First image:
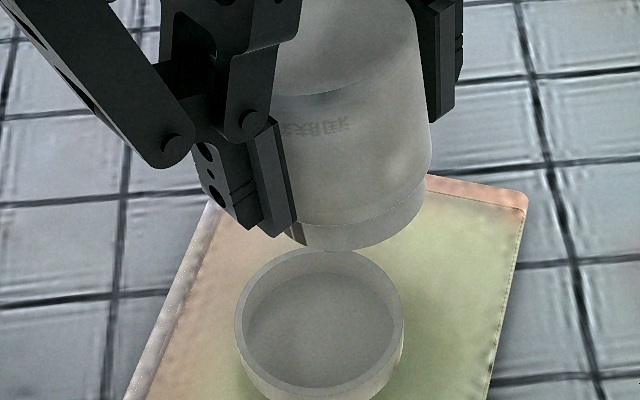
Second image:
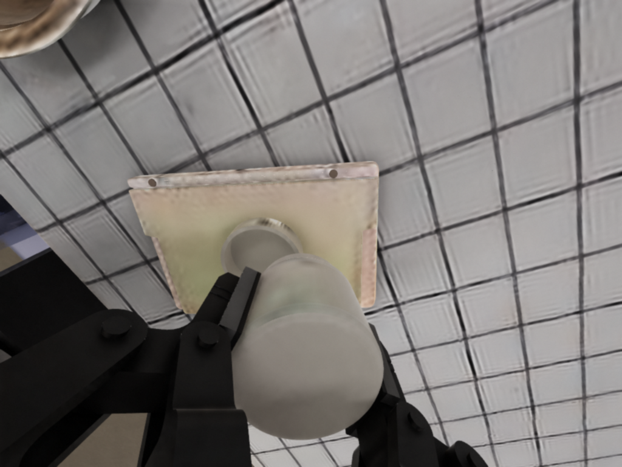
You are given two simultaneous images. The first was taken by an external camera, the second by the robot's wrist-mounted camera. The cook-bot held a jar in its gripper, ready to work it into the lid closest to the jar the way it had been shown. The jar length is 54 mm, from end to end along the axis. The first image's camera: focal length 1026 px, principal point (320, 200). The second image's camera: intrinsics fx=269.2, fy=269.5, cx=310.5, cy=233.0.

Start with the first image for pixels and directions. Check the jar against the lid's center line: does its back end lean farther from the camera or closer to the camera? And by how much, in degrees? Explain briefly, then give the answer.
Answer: If it were straight, the jar would be seen about 36° from end-on
It's seen about 46° from end-on
Its back end leans 46 - 36 = 10° farther from the camera, so its leading end points closer to the camera
Answer: 10° farther
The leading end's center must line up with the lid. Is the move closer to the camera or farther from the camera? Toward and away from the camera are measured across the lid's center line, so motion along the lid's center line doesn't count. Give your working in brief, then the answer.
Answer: The first image: leading end at (348, 193), lid at (318, 317)
The second image: leading end at (300, 293), lid at (260, 263)
Let g be the gap along the axis, d the offset away from the first image's camera, and s the offset to the right in the first image
s ≈ 11.6 mm
In the first image it looks 31.6 mm out along the axis: 0.48 g + 0.88 d - 0.04 s = 31.6
In the second image it looks 6.3 mm out along the axis: 0.56 g - 0.63 d + 0.54 s = 6.3
Solving: g = 25.4 mm, d = 22.6 mm
Answer: Closer
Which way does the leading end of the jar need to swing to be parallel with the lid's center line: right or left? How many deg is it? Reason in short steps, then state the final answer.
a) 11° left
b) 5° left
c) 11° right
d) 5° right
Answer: Leading end at (348, 193)
50 mm back along its center line: (315, 42)
If it were straight, that would be at (338, 65)
The difference has a component of 20.1 px left
At about 4.33 px/mm, that's 20.1 / 4.33 = 4.6 mm
Its back end leans asin(4.6 / 50) = 5° that way, so its leading end points right
Answer: b
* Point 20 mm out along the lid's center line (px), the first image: (312, 280)
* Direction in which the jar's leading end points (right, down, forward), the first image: [0.17, 0.70, 0.70]
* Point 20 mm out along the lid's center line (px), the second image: (251, 283)
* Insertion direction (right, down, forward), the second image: [0.06, -0.42, 0.91]
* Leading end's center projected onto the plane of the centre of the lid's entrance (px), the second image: (304, 266)
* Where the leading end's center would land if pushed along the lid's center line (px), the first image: (351, 244)
